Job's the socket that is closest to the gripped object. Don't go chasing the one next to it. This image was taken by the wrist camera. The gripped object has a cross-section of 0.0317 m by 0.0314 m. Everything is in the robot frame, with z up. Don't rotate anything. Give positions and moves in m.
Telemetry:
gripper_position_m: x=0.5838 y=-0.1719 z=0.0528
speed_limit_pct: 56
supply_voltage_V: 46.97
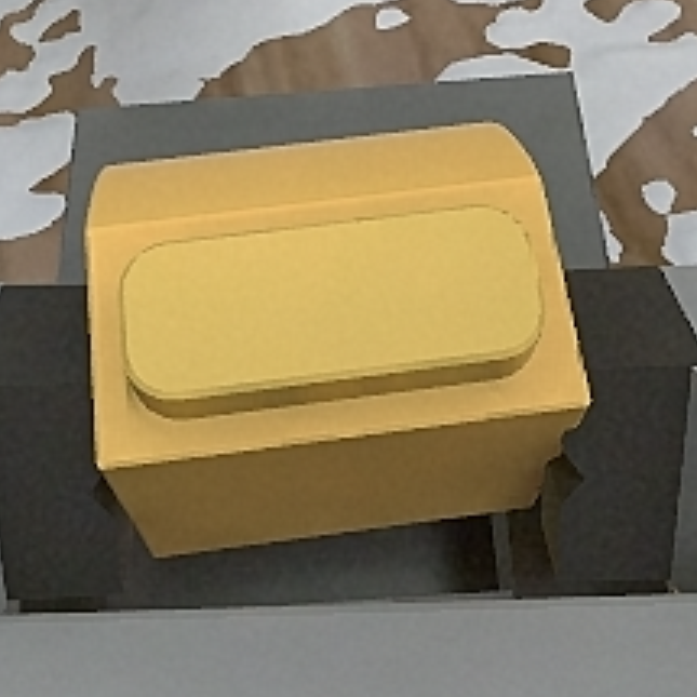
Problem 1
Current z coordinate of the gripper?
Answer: 0.0528

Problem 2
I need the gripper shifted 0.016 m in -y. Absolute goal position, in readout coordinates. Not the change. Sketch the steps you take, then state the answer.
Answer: Now at x=0.5838 y=-0.1719 z=0.0528
Move by x=0.0000 y=-0.0160 z=0.0000
x: 0.5838 + 0.0000 = 0.5838
y: -0.1719 - 0.0160 = -0.1879
z: 0.0528 + 0.0000 = 0.0528
Answer: x=0.5838 y=-0.1879 z=0.0528

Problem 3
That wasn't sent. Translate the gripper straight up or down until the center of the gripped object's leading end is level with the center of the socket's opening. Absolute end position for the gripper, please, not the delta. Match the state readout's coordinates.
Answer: x=0.5838 y=-0.1719 z=0.0488

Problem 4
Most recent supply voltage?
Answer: 46.97 V
